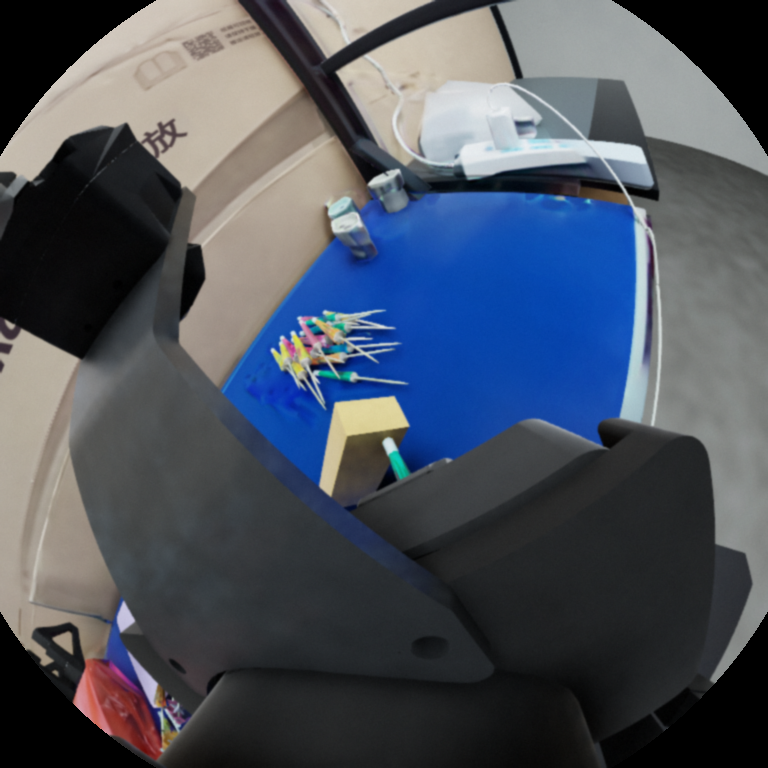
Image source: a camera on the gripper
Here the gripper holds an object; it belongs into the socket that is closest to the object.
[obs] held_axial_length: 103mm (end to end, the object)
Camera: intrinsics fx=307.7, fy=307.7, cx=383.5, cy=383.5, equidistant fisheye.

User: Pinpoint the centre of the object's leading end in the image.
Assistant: (386,439)
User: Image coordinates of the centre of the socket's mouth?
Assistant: (386,441)
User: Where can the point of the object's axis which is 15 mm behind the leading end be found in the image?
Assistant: (399,466)
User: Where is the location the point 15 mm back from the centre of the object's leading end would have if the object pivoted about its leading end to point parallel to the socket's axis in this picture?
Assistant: (398,466)
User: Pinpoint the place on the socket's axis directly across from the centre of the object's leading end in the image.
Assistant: (388,444)
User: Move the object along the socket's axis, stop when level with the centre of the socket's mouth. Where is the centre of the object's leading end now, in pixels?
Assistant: (385,436)
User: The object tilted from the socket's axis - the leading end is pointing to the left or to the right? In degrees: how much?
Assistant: left, 1°
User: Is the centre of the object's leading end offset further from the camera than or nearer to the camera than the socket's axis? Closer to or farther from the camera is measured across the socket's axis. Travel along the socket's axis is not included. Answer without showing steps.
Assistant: nearer
